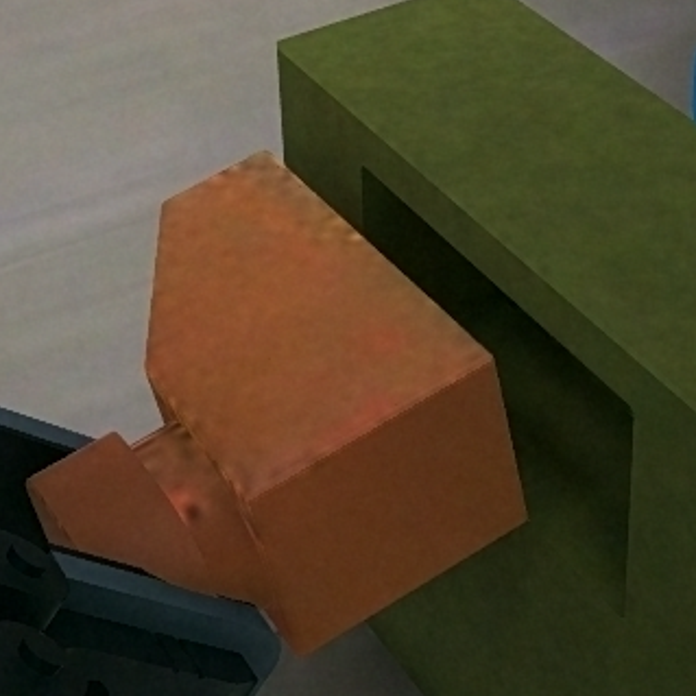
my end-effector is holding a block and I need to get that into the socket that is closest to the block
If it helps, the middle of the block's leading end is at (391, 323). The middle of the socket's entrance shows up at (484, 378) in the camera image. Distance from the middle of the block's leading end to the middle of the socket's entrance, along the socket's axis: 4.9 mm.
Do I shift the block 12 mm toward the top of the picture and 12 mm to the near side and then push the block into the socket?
Not yet. That move goes the wrong way. Tilt the block's back end 8 degrees toward the top of the picture and 6 degrees to the near side, pivoting on its leading end. Shift the block 12 mm toward the bottom of the picture and 12 mm to the near side. Then slide it straight in.
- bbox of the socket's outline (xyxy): [360, 163, 634, 621]
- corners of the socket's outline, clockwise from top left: (360, 163), (634, 409), (624, 621), (368, 353)
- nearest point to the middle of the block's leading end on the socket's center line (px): (454, 390)
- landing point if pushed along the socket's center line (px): (420, 312)
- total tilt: 10 degrees
